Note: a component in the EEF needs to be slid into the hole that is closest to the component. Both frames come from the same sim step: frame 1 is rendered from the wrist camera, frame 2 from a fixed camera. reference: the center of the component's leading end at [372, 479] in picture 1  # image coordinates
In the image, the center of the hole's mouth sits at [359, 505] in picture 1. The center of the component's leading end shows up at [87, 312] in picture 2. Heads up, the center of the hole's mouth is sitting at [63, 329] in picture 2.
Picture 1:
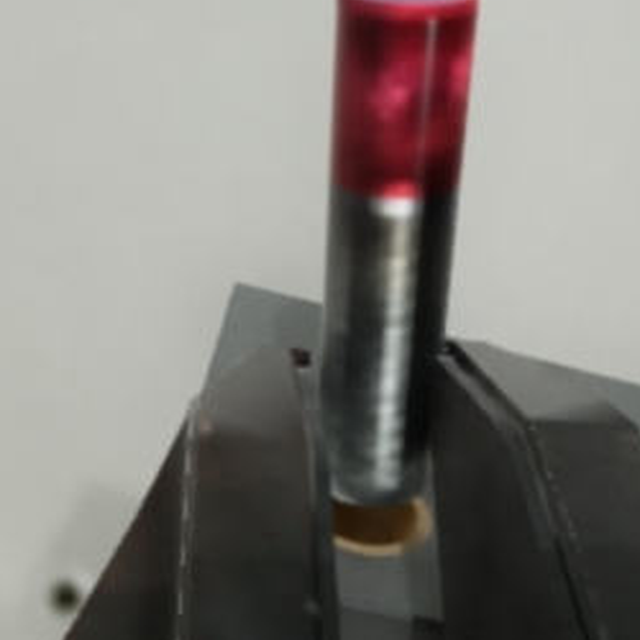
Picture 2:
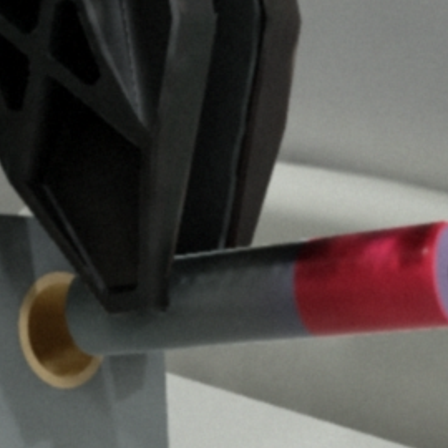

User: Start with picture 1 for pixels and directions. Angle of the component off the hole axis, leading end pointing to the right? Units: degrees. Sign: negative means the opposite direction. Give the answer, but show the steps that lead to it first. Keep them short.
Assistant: Leading end at [372, 479]
30 mm back along its center line: [395, 161]
If it were straight, that would be at [474, 173]
The difference has a component of 78.7 px to the left
At about 12.99 px/mm, that's 78.7 / 12.99 = 6.1 mm
Its back end leans asin(6.1 / 30) = 12° that way, so its leading end points to the right
Answer: 12
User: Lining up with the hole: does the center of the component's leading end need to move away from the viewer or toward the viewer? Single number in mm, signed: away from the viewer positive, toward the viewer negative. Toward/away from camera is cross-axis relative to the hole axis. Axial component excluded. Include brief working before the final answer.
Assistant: Picture 1: leading end at [372, 479], hole at [359, 505]
Picture 2: leading end at [87, 312], hole at [63, 329]
Let g be the gap along the axis, d the offset away from picture 1's camera, and s the offset to the right in picture 1
s ≈ 0.4 mm
In picture 1 it looks 2.6 mm out along the axis: 0.81 g + 0.58 d = 2.6
In picture 2 it looks -1.6 mm across the axis (down is positive): 0.97 d - 0.24 s = -1.6
Solving: g = 4.3 mm, d = -1.6 mm
Answer: 1.6
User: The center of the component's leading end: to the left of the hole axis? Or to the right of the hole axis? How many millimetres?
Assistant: Right, 0.4 mm
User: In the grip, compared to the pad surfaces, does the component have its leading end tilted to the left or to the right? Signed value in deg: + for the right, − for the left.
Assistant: 0
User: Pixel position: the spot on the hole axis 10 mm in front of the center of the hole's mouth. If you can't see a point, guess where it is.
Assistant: [388, 418]
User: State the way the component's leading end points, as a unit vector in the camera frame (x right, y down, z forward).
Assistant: [-0.02, 0.85, 0.53]
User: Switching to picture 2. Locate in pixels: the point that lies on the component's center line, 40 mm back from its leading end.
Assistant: [423, 276]
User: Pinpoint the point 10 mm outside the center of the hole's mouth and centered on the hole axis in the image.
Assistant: [122, 322]
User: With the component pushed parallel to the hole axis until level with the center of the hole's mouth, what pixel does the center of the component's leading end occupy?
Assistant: [62, 316]
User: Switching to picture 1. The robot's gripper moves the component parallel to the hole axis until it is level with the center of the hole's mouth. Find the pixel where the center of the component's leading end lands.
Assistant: [360, 516]
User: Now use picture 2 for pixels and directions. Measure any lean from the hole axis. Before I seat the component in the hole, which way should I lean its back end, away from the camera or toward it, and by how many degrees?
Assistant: Toward the camera, by 12 degrees.
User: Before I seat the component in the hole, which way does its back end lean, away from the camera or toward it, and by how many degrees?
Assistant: Away from the camera, by 12 degrees.
